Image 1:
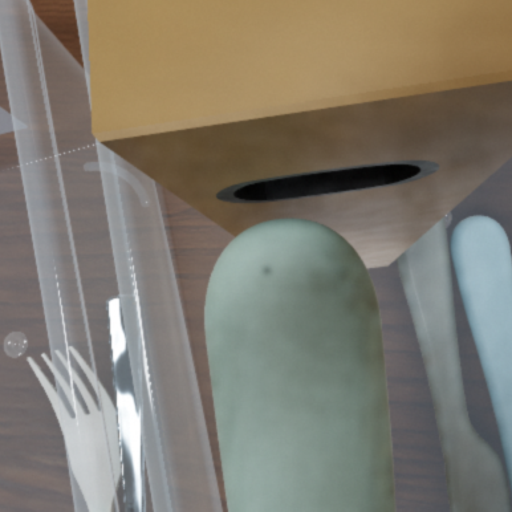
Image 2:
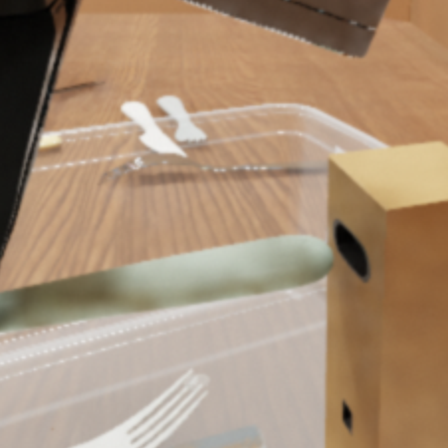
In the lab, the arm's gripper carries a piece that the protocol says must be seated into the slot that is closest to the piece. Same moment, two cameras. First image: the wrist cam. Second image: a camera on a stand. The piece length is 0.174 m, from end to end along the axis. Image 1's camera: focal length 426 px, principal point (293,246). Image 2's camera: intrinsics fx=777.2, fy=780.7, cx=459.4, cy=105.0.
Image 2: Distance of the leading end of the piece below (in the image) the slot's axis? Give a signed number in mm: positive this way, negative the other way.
0.0
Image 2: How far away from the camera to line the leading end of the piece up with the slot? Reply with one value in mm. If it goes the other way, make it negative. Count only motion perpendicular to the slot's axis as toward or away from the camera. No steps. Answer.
-7.5
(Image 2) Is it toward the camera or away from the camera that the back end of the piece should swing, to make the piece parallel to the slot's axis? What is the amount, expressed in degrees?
1° away
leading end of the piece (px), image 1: (279,219)
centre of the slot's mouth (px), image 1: (325,183)
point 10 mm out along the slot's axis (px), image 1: (335,263)
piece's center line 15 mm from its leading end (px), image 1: (291,334)
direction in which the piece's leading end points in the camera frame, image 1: [-0.11, -0.98, 0.16]
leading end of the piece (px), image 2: (331,253)
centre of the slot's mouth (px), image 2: (350,249)
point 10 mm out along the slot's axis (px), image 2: (314,256)
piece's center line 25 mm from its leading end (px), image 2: (238,269)
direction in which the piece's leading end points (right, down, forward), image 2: [0.87, -0.08, 0.49]
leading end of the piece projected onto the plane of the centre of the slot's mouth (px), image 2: (341,251)
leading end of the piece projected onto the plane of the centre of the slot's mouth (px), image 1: (277,198)
